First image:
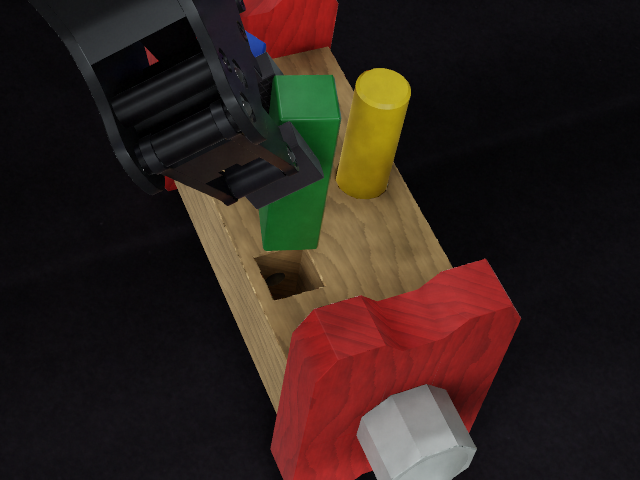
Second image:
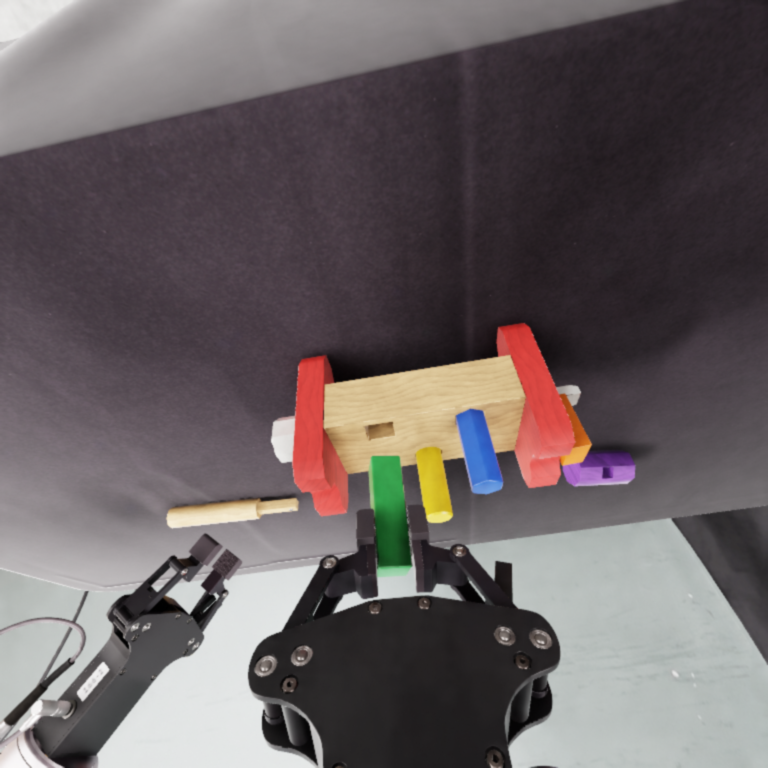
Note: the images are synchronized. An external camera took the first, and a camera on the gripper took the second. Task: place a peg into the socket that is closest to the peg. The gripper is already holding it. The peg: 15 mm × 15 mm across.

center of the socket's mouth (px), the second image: [380, 431]
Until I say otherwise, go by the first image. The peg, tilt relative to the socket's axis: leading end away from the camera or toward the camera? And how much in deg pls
0°
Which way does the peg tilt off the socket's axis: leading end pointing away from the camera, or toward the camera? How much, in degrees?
0°
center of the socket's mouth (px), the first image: [289, 271]
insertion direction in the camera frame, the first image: [-0.12, 0.58, 0.80]
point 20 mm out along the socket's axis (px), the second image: [383, 464]
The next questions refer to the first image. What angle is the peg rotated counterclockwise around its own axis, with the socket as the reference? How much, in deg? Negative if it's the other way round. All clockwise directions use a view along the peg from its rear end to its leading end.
-16
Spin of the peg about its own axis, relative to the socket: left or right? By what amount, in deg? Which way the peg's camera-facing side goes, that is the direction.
left, 16°
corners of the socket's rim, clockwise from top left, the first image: [254, 256], [304, 243], [325, 285], [274, 300]
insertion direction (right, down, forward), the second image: [-0.08, -0.78, 0.62]
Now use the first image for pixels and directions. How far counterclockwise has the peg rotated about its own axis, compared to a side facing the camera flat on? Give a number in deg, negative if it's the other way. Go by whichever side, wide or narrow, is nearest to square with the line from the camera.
13
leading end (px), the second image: [383, 461]
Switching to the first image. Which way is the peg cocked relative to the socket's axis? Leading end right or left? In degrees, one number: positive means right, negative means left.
1
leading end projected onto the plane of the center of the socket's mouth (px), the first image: [281, 271]
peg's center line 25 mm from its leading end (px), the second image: [387, 508]
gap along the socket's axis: 20.0 mm
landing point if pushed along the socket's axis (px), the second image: [380, 429]
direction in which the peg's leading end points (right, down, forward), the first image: [-0.11, 0.58, 0.81]
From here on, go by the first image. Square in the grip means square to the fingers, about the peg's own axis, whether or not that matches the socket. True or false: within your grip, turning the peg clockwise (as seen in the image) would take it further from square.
True
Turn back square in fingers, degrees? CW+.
-9°
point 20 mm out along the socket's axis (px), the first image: [296, 229]
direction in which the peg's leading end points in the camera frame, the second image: [-0.08, -0.77, 0.63]
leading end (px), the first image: [287, 229]
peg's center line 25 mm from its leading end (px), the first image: [296, 172]
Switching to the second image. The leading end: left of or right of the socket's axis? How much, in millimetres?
right, 0.5 mm
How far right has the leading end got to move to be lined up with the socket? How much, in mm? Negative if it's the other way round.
-0.5
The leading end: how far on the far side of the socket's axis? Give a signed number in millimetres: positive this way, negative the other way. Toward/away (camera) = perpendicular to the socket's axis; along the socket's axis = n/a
-2.4
